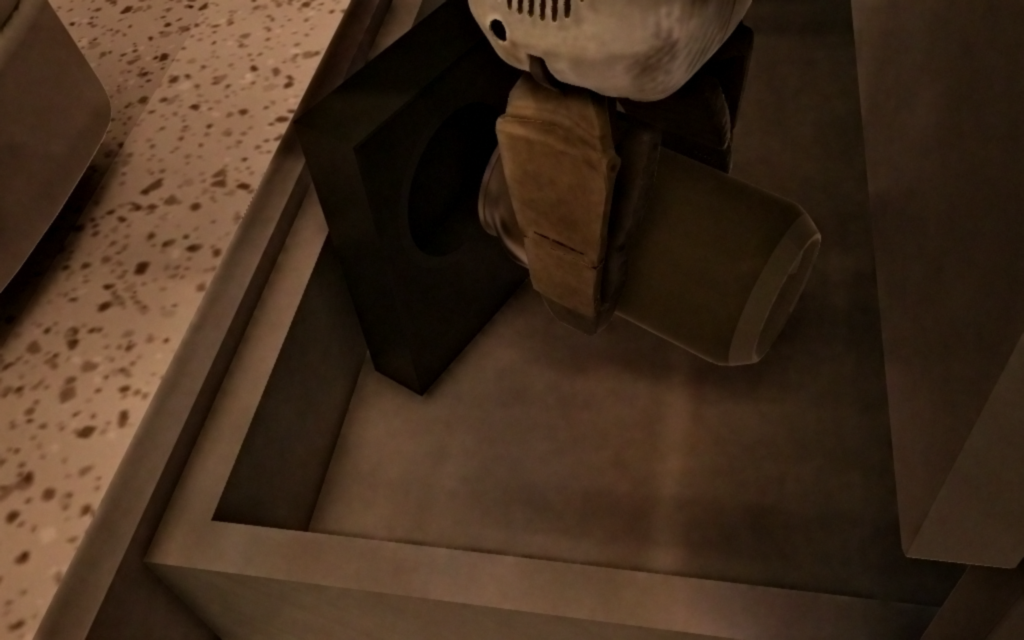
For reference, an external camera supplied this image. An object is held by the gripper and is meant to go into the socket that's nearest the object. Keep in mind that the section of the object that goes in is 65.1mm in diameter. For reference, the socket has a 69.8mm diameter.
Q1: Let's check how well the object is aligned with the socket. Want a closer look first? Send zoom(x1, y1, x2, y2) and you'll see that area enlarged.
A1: zoom(270, 0, 870, 600)
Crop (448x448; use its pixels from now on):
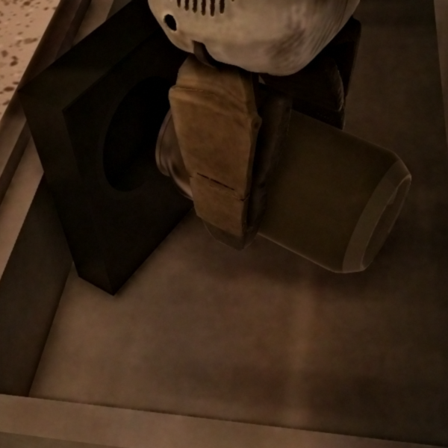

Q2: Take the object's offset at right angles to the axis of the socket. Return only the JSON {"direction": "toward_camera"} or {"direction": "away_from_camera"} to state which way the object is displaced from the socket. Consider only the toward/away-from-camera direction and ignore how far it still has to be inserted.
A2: {"direction": "toward_camera"}

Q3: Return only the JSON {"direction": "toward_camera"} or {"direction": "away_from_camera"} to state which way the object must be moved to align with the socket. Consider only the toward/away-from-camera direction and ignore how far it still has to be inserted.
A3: {"direction": "away_from_camera"}

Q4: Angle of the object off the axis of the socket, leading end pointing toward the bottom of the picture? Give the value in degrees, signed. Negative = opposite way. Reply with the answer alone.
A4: -3

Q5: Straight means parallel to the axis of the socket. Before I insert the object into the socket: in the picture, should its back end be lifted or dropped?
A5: Lifted

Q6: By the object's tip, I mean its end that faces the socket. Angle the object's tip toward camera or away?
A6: away

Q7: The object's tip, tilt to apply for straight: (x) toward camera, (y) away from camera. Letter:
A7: y
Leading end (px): (184, 129)
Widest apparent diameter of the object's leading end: 98 px
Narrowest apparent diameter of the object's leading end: 44 px
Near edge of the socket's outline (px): (109, 123)
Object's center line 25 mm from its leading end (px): (221, 147)
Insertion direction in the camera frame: [-0.81, -0.39, 0.43]
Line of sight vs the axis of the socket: 58°
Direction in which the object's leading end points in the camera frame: [-0.81, -0.44, 0.39]
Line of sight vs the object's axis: 63°
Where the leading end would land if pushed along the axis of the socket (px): (148, 115)
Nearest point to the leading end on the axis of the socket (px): (177, 150)
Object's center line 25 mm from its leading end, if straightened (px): (221, 144)
